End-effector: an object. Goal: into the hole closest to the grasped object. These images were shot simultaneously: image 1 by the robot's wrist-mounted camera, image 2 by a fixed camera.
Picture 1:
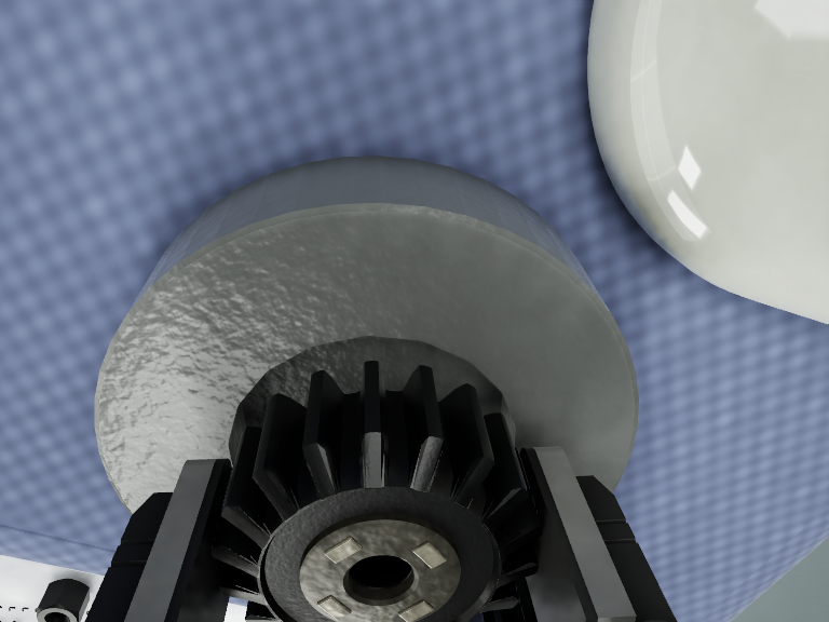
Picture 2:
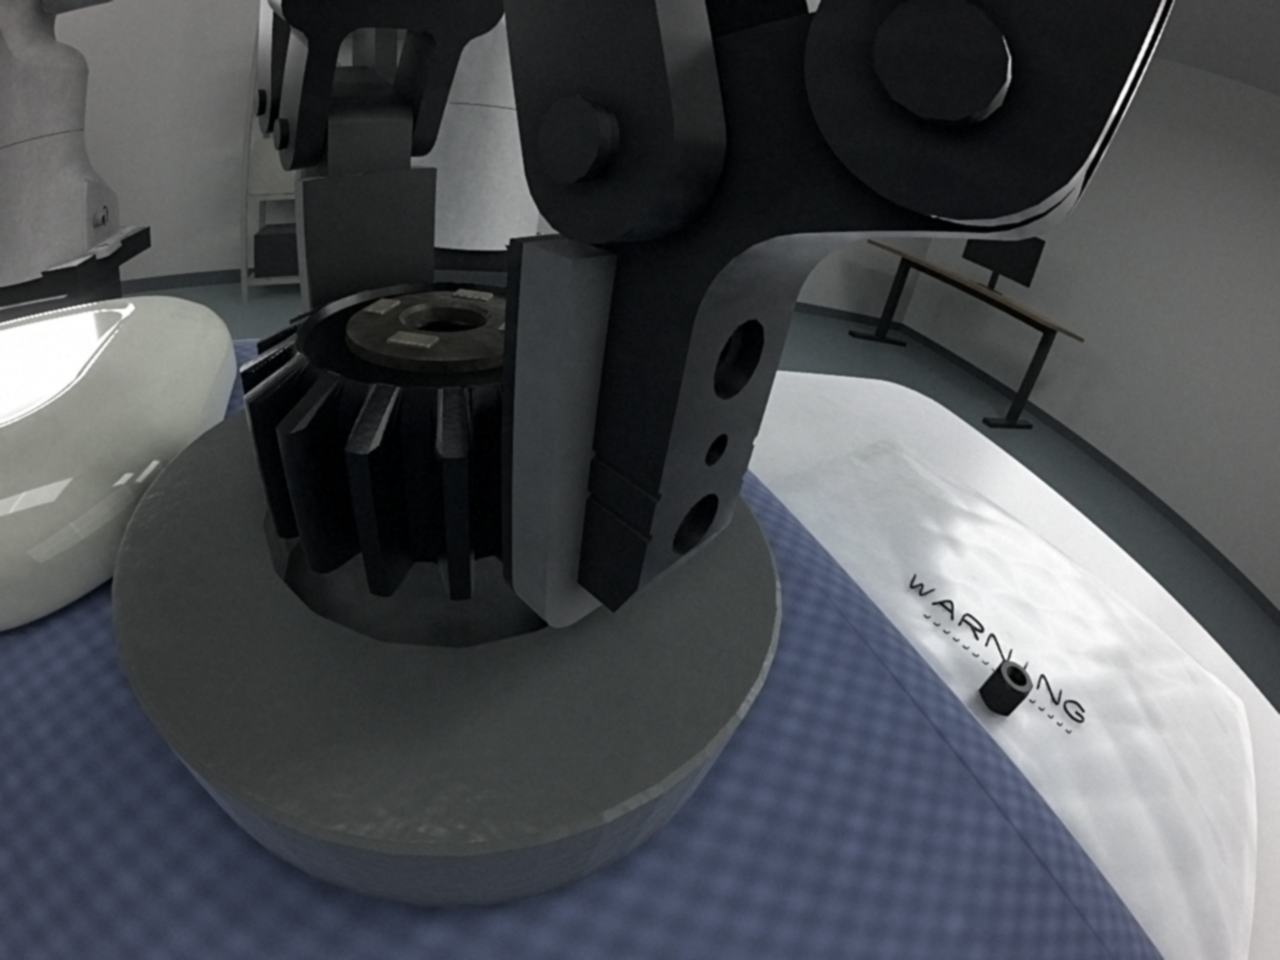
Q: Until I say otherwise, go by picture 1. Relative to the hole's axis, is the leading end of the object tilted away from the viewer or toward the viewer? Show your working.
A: Leading end at (378, 476)
20 mm back along its center line: (380, 567)
If it were straight, that would be at (379, 570)
The difference has a component of 3.4 px toward the viewer
At about 4.1 px/mm, that's 3.4 / 4.1 = 0.8 mm
Its rear end leans asin(0.8 / 20) = 2° that way, so its leading end points away from the viewer
Answer: away

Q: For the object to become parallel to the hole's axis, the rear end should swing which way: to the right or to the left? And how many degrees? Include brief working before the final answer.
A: Leading end at (378, 476)
20 mm back along its center line: (380, 567)
If it were straight, that would be at (379, 570)
The difference has a component of 0.8 px to the right
At about 6.37 px/mm, that's 0.8 / 6.37 = 0.1 mm
Its rear end leans asin(0.1 / 20) = 0° that way
Answer: 0°

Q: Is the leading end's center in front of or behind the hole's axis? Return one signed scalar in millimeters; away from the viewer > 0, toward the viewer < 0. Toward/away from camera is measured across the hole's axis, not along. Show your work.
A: Picture 1: leading end at (378, 476), hole at (374, 454)
Picture 2: leading end at (445, 467), hole at (444, 500)
Let g be the gap along the axis, d the offset away from picture 1's camera, and s the offset to the right in picture 1
s ≈ 0.6 mm
In picture 1 it looks 4.0 mm out along the axis: 0.69 g + 0.72 d = 4.0
In picture 2 it looks 0.0 mm across the axis (right is positive): 0.85 d - 0.52 s = 0.0
Solving: g = 5.4 mm, d = 0.4 mm
Answer: +0.4
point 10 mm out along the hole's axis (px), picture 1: (375, 494)
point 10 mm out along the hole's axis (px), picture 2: (445, 442)
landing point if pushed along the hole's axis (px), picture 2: (444, 497)
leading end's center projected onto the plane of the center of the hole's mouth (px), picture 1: (377, 456)
